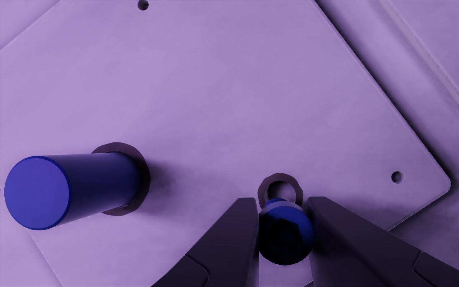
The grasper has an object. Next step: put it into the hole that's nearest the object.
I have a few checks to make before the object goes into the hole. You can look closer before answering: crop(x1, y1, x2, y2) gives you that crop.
crop(230, 150, 330, 250)
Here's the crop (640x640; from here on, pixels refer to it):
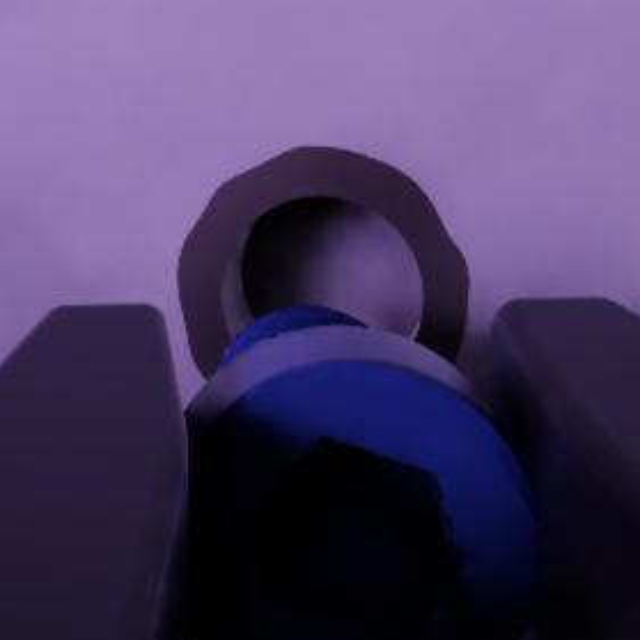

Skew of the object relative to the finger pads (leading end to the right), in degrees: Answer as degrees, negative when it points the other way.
+3

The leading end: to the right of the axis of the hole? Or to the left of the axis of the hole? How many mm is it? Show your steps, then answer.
Leading end at [306, 398], hole at [321, 296]
Gap along the axis ≈ 4.3 mm
Pushed straight in, it lands at [313, 385]
Its miss has a component of 8.4 px to the left
Scale that way ≈ 22.96 px/mm
Offset = 8.4 / 22.96 = 0.4 mm
Answer: Left, 0.4 mm

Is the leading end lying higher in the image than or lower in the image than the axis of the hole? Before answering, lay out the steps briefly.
Leading end at [306, 398], hole at [321, 296]
Gap along the axis ≈ 4.3 mm
Pushed straight in, it lands at [313, 385]
Its miss has a component of 88.9 px toward the bottom of the picture
Scale that way ≈ 22.89 px/mm
Offset = 88.9 / 22.89 = 3.9 mm
Answer: Lower

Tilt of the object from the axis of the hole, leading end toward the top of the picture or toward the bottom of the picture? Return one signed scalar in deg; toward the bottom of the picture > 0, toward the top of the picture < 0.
-1

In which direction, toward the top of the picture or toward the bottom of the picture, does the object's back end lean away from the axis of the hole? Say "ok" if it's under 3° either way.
ok
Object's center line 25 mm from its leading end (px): [345, 514]
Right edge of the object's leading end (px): [403, 399]
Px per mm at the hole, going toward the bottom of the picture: 22.9
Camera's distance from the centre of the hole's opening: 13.2 cm
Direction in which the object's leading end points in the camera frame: [0.05, -0.01, 1.00]
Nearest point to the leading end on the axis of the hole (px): [314, 307]
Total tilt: 7°
